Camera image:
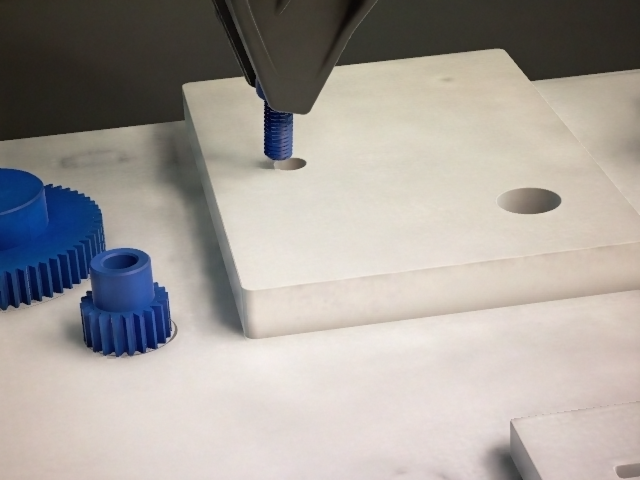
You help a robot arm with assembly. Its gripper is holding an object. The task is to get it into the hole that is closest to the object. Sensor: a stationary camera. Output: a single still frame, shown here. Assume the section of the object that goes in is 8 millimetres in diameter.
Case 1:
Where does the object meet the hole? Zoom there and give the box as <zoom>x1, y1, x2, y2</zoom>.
<zoom>230, 80, 330, 180</zoom>
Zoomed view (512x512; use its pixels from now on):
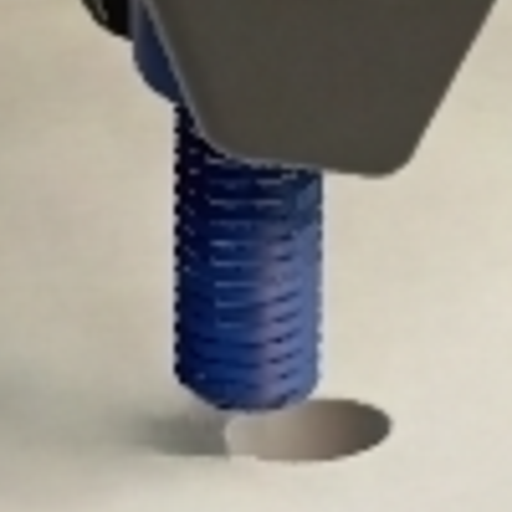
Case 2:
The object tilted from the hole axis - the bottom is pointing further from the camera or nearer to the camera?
Further
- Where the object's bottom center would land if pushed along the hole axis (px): (251, 439)
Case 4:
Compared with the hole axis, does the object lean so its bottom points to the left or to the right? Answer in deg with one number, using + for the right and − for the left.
-4
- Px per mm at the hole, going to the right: 18.2
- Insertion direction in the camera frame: [0.06, 0.90, 0.42]
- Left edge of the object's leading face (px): (172, 376)
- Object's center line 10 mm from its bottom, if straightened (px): (234, 205)
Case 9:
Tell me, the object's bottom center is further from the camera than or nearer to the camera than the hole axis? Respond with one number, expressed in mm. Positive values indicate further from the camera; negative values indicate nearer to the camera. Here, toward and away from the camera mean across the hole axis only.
-1.1
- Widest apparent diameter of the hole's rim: 164 px
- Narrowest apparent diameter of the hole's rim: 62 px
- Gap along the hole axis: 3.8 mm
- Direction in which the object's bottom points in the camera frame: [-0.02, 0.81, 0.59]
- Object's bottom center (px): (247, 375)
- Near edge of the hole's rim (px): (310, 460)
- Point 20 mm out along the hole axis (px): (284, 87)
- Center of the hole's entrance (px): (307, 428)
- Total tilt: 12°
